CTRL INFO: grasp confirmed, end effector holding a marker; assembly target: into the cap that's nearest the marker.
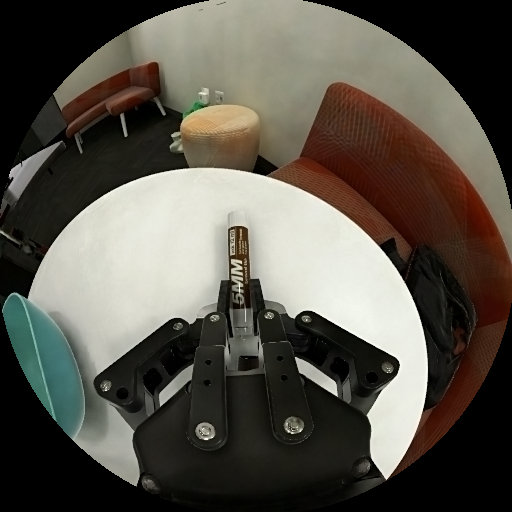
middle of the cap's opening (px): (248, 357)
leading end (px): (243, 339)
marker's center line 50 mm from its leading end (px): (239, 273)
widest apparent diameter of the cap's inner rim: 20 px
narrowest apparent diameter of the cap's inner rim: 3 px
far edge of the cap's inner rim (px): (248, 355)
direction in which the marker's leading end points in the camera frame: [0.07, 0.94, -0.33]
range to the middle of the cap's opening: 13.9 cm
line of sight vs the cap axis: 80°
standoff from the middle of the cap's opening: 14 mm
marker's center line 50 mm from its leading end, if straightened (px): (246, 274)
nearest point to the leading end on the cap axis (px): (249, 339)
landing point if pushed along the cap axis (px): (242, 357)

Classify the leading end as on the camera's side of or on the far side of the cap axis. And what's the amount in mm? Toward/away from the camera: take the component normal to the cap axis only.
Hard to tell from this view: probably between 6 mm to the camera's side and 13 mm to the far side. I'd look again from closer, or from another side.

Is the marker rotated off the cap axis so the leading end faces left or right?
right
